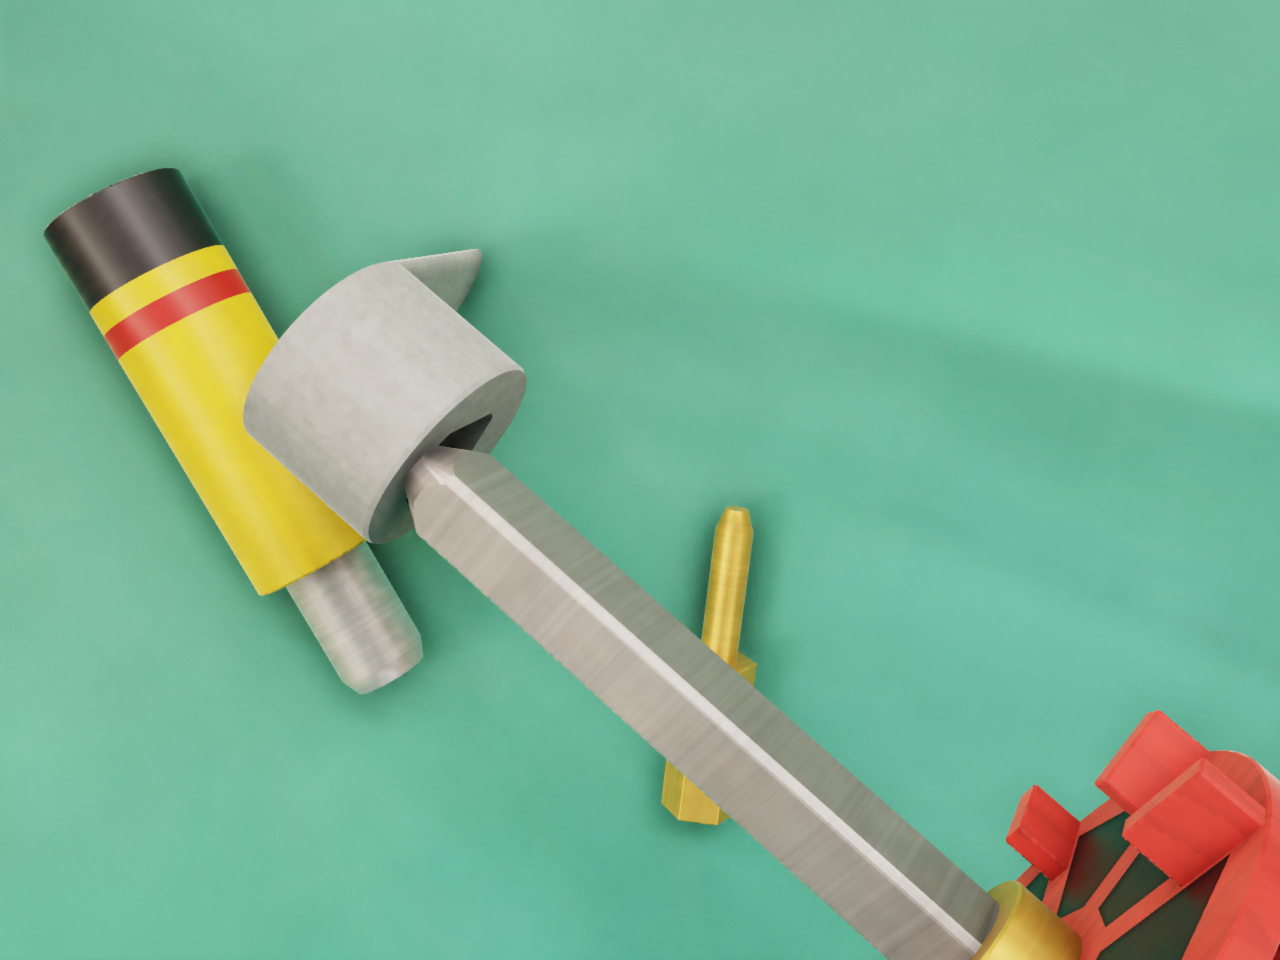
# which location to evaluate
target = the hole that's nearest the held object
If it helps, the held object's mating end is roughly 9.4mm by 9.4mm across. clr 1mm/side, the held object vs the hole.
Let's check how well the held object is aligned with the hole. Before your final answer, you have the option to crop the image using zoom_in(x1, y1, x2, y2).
zoom_in(290, 290, 740, 740)
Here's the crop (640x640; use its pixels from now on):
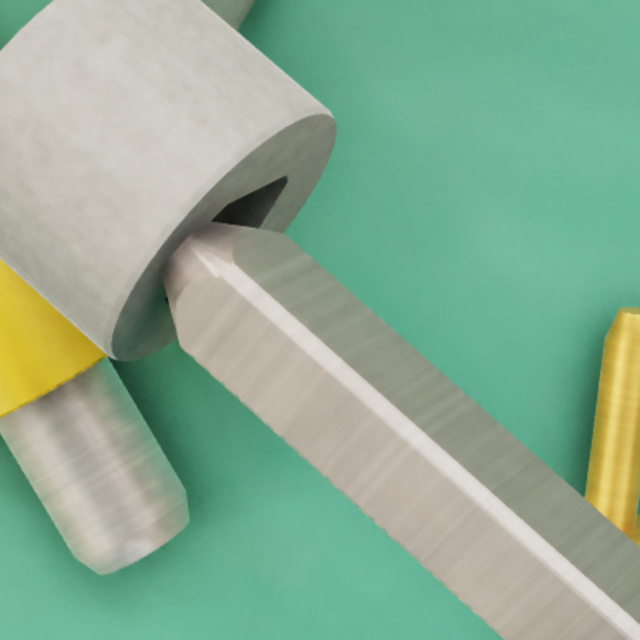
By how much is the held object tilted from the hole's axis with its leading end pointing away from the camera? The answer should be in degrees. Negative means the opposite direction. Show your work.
If it were straight, the held object would be seen about 74° from end-on
It's seen about 74° from end-on
Its rear end leans 74 - 74 = 0°
=> 0
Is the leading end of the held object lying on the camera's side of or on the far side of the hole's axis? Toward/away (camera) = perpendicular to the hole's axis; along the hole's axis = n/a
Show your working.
Leading end at (189, 251), hole at (227, 239)
Gap along the axis ≈ 0.5 mm
Pushed straight in, it lands at (185, 247)
Its miss has a component of 26.1 px towards the camera
Scale that way ≈ 3.37 px/mm
Offset = 26.1 / 3.37 = 7.7 mm
=> Camera's side
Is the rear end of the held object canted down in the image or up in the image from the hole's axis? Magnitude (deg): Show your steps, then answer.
Leading end at (189, 251)
30 mm back along its center line: (474, 505)
If it were straight, that would be at (475, 503)
The difference has a component of 2.3 px down in the image
At about 13.17 px/mm, that's 2.3 / 13.17 = 0.2 mm
Its rear end leans asin(0.2 / 30) = 0° that way
=> 0°
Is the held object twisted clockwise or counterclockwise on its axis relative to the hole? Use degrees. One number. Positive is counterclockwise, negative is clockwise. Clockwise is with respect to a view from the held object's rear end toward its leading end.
1
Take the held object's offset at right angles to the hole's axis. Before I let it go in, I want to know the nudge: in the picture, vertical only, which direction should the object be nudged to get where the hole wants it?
Up
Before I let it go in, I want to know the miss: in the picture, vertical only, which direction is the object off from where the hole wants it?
Down
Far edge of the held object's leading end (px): (199, 259)
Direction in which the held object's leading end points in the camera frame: [-0.75, -0.65, 0.15]
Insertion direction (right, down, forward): [-0.75, -0.64, 0.15]
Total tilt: 0°
